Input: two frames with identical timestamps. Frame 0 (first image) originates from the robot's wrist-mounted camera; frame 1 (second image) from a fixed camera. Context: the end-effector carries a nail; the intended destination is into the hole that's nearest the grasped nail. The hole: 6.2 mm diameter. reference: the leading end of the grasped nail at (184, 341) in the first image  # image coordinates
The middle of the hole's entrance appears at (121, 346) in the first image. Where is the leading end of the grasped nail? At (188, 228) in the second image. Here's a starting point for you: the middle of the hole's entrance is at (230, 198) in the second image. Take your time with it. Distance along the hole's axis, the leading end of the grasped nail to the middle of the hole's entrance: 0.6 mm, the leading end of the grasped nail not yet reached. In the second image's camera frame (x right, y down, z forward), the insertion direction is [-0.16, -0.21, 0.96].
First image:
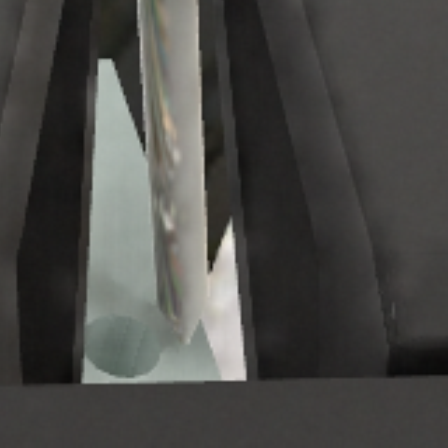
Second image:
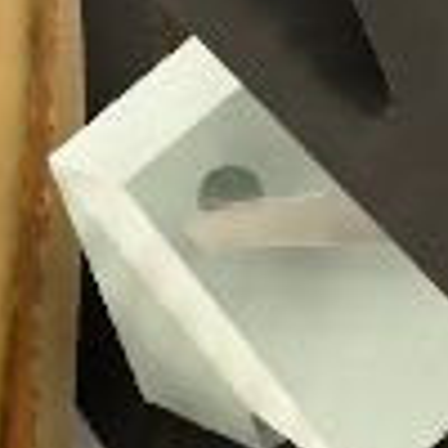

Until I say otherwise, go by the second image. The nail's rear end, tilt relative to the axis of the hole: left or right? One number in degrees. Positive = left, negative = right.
-12.5

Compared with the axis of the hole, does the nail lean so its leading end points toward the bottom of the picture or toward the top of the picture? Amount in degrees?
down, 6.5°

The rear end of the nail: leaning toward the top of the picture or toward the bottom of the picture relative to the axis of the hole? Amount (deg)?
up, 6.5°

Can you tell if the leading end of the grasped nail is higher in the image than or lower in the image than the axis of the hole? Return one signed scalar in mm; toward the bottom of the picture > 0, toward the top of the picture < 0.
2.7

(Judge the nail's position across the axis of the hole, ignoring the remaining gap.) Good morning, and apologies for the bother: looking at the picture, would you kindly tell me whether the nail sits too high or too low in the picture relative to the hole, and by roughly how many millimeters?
Too low, by 2.7 mm

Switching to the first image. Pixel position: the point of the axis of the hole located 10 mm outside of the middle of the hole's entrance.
(148, 256)

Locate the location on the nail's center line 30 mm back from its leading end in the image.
(169, 50)

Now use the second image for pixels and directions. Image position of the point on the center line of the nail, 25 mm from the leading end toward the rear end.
(324, 218)

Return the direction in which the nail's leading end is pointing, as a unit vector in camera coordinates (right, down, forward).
[-0.37, -0.08, 0.92]

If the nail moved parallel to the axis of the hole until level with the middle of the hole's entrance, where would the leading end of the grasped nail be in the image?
(187, 228)

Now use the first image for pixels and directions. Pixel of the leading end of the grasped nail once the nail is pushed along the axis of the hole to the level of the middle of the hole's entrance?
(182, 346)
